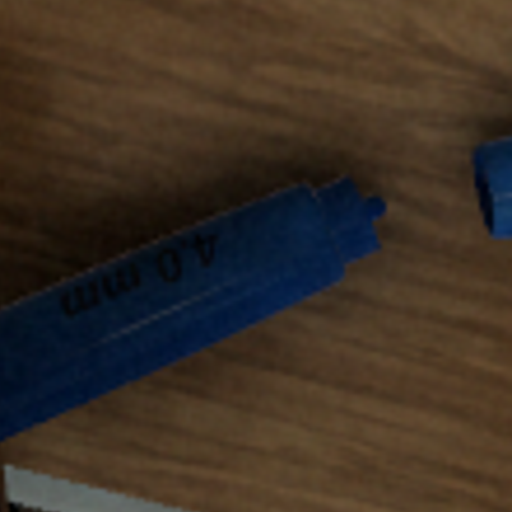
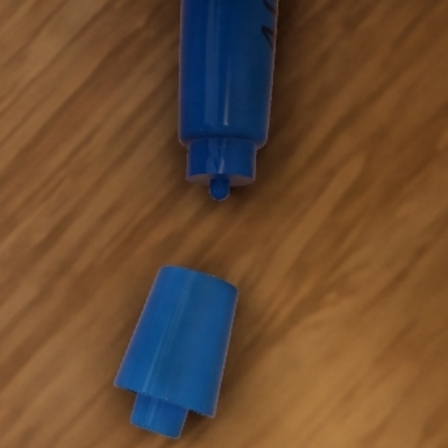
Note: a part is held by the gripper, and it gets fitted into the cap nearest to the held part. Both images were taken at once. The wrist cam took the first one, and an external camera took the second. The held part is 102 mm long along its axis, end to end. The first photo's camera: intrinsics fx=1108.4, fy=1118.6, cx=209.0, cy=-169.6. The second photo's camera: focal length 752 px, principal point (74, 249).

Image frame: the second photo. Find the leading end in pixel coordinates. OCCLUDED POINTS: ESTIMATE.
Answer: (219, 200)

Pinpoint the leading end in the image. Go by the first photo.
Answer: (385, 201)

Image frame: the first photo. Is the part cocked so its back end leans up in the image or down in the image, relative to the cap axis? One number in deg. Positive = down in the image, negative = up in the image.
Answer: 15.1

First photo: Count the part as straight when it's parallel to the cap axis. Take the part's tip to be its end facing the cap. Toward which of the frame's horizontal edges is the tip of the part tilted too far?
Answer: Toward the top edge

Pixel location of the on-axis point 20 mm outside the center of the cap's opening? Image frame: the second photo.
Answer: (230, 174)

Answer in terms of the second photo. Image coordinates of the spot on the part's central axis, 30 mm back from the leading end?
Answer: (227, 40)

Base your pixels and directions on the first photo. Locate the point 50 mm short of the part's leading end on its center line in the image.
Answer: (98, 329)

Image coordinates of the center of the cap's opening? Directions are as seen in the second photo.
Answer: (199, 279)

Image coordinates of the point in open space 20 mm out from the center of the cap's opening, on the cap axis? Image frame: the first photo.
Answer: (358, 208)

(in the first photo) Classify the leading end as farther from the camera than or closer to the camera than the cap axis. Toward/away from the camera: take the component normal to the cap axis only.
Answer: Farther

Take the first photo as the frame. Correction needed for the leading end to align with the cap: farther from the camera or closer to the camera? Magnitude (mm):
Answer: Closer, 2 mm

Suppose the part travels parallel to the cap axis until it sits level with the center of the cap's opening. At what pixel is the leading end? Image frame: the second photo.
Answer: (195, 280)

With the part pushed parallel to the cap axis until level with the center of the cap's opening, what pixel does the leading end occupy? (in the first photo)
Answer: (480, 188)

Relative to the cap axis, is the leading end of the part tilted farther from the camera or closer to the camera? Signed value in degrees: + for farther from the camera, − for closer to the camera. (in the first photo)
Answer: 0.6

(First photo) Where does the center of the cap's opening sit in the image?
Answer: (482, 191)
